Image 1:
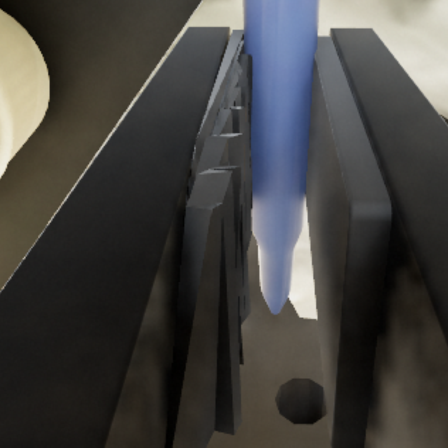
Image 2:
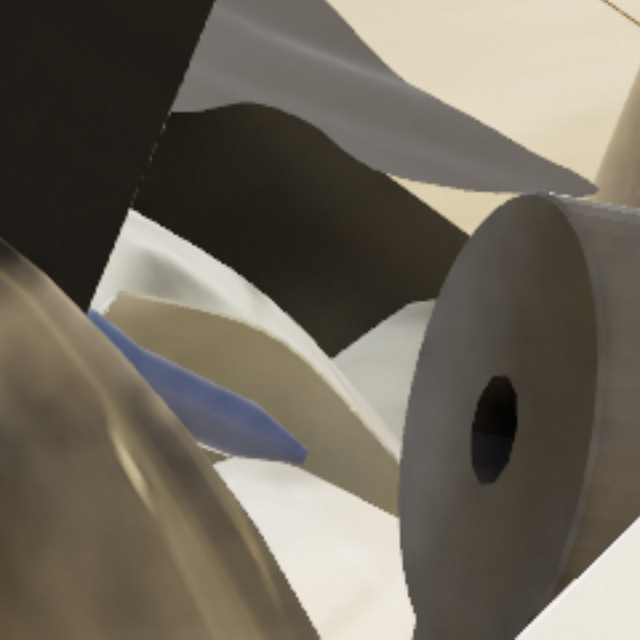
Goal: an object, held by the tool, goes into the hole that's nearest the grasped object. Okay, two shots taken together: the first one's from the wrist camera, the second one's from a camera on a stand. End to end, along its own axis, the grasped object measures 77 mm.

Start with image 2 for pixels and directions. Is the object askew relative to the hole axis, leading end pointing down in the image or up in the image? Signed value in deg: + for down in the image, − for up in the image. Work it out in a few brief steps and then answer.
Leading end at [302, 455]
10 mm back along its center line: [219, 420]
If it were straight, that would be at [208, 441]
The difference has a component of 22.9 px up in the image
At about 10.12 px/mm, that's 22.9 / 10.12 = 2.3 mm
Its rear end leans asin(2.3 / 10) = 13° that way, so its leading end points down in the image
Final answer: 13

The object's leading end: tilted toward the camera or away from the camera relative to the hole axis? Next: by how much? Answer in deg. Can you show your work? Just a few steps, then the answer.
If it were straight, the object would be seen about 69° from end-on
It's seen about 63° from end-on
Its rear end leans 69 - 63 = 6° toward the camera, so its leading end points away from the camera
Final answer: Away, 6 degrees

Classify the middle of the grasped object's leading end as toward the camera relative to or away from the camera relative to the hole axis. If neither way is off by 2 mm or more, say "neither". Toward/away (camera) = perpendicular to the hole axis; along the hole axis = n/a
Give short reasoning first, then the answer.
Image 2: leading end at [302, 455], hole at [493, 429]
Image 1: leading end at [275, 310], hole at [302, 400]
Let g be the gap along the axis, d the offset away from image 2's camera, and s the offset downward in image 2
s ≈ 5.6 mm
In image 2 it looks 18.5 mm out along the axis: 0.92 g + 0.39 d = 18.5
In image 1 it looks -6.1 mm across the axis (right is positive): 0.83 d - 0.56 s = -6.1
Solving: g = 21.6 mm, d = -3.6 mm
Final answer: Toward
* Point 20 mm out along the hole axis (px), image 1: [304, 328]
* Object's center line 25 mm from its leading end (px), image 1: [277, 229]
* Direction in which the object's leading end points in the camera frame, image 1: [0.01, 0.81, 0.59]
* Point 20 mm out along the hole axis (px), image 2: [313, 400]
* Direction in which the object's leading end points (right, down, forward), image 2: [0.80, 0.38, 0.46]
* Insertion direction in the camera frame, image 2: [0.91, 0.16, 0.37]
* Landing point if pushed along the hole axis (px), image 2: [498, 486]
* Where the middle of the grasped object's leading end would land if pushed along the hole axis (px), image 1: [275, 387]

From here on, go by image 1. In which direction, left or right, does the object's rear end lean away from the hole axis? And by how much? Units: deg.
Right, 1 degree

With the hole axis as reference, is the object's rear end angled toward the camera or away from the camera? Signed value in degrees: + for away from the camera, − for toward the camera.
-15
